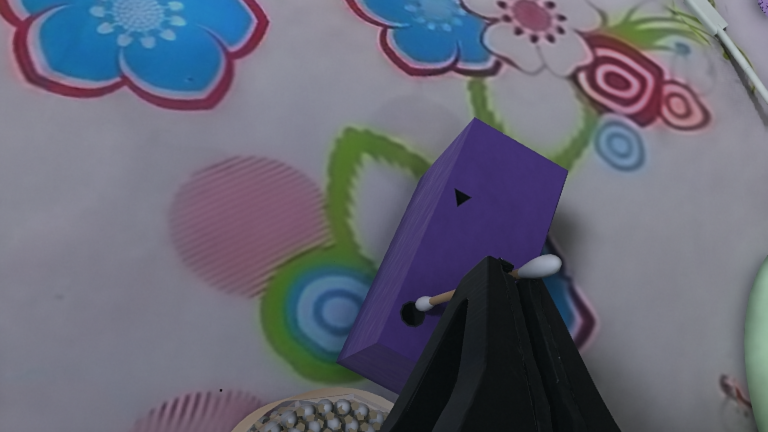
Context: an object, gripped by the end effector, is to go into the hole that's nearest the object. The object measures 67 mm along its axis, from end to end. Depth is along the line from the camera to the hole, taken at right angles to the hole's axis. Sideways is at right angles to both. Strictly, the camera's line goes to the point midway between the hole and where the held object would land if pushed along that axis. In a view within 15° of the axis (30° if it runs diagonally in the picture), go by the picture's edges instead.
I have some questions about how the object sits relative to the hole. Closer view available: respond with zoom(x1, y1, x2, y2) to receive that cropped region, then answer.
zoom(380, 250, 480, 350)
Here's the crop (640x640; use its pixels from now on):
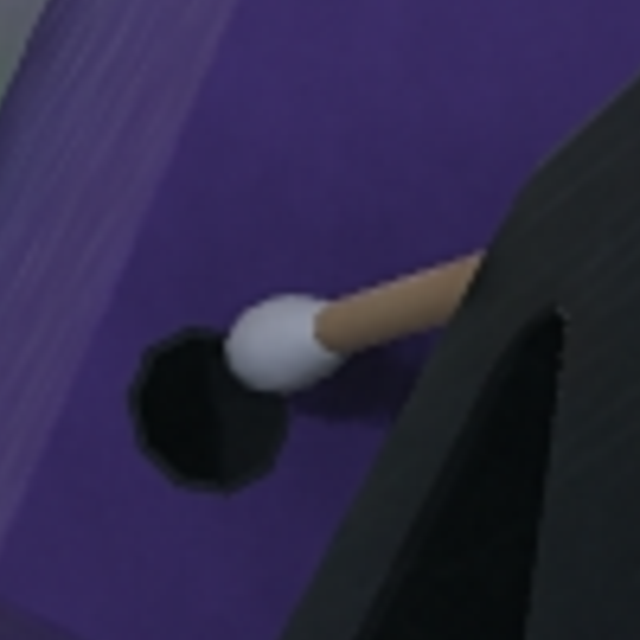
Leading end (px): (251, 355)
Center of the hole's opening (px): (209, 410)
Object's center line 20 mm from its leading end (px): (440, 297)
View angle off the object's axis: 23.0°
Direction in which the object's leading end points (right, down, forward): [-0.32, 0.25, 0.91]
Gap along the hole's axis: 2.3 mm
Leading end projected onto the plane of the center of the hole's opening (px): (233, 365)
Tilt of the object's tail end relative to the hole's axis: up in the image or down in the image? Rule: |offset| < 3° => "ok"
Down
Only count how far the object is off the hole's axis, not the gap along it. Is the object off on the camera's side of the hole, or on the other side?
the other side
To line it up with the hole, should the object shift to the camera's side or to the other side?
the camera's side
